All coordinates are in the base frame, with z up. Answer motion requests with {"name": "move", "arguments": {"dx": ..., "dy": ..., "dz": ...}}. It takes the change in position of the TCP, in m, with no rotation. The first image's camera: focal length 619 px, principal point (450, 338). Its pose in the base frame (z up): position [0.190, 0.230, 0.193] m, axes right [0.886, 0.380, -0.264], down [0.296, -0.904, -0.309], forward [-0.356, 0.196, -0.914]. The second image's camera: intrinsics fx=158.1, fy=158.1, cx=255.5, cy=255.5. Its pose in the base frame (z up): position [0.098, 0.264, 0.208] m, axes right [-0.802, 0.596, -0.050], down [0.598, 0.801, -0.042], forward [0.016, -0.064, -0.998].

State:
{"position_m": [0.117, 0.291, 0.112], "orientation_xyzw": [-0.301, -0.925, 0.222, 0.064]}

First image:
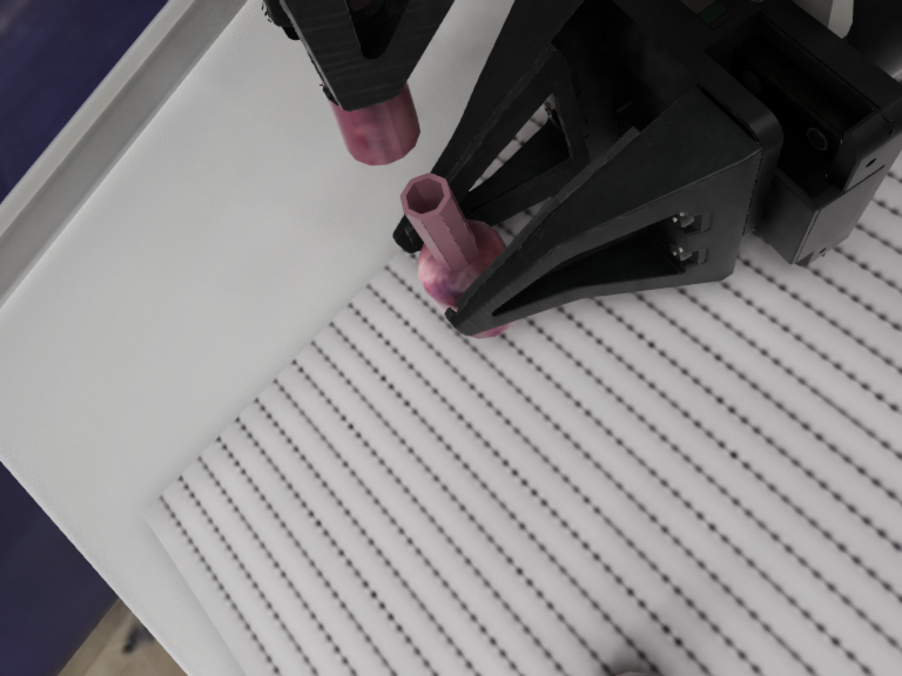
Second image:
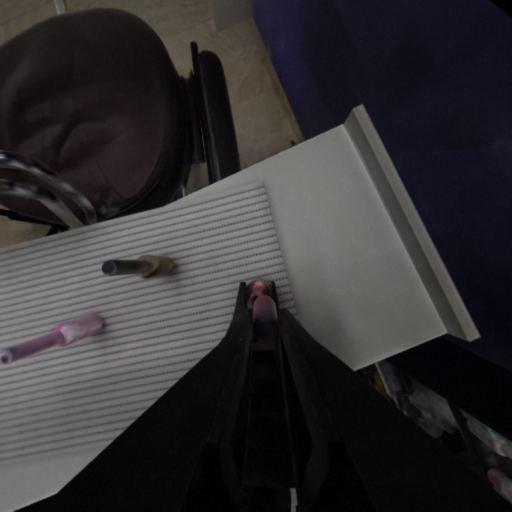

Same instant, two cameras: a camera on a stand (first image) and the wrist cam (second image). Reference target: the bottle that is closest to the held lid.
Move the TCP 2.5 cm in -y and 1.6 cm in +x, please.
{"name": "move", "arguments": {"dx": 0.016, "dy": -0.025, "dz": 0.000}}

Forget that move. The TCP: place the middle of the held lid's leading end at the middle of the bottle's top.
{"name": "move", "arguments": {"dx": 0.006, "dy": -0.004, "dz": -0.015}}

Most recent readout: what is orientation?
[-0.301, -0.925, 0.222, 0.064]
